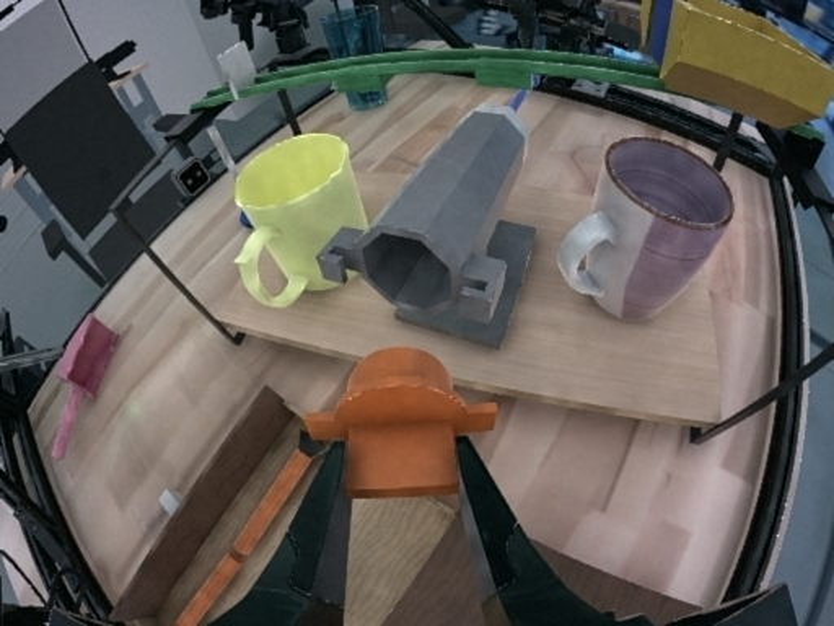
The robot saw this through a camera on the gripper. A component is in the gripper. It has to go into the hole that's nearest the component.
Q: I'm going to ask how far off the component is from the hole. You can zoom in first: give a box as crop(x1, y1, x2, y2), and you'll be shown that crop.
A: crop(230, 180, 620, 570)
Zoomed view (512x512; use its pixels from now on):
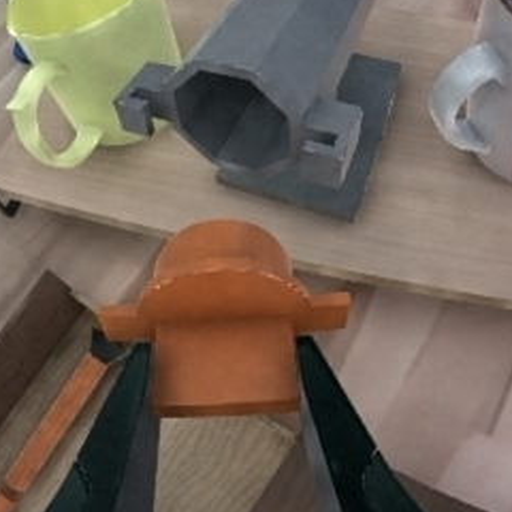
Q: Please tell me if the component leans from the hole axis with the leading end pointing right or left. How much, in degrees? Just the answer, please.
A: 20° left
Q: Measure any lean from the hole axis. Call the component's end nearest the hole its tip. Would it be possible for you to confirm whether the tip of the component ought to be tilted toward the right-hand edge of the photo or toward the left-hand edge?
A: It ought to be tilted toward the right-hand edge.
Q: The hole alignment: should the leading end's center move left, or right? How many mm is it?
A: 19 mm left
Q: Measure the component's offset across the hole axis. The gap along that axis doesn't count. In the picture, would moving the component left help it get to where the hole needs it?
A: Yes
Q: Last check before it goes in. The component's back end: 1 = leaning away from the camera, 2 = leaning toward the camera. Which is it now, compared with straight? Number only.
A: 2
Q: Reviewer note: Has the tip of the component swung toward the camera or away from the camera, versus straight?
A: The tip has swung 21° away from the camera.
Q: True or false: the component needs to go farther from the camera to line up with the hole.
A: False
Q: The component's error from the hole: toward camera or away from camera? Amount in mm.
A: Away from camera, 7 mm.
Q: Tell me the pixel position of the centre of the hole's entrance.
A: [231, 123]
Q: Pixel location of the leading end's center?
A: [222, 262]
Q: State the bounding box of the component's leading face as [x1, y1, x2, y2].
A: [159, 217, 286, 300]
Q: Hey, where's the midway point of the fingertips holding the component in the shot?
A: [225, 350]
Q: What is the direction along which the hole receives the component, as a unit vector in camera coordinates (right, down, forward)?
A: [0.40, -0.72, 0.57]
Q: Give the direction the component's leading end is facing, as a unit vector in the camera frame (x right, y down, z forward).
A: [-0.05, -0.63, 0.78]
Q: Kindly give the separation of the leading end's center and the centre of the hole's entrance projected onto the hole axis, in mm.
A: 41
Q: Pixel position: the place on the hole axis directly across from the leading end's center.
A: [170, 221]
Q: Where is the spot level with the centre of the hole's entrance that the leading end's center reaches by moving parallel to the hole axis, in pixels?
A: [274, 163]
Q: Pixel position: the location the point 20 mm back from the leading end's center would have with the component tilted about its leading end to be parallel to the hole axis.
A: [192, 321]
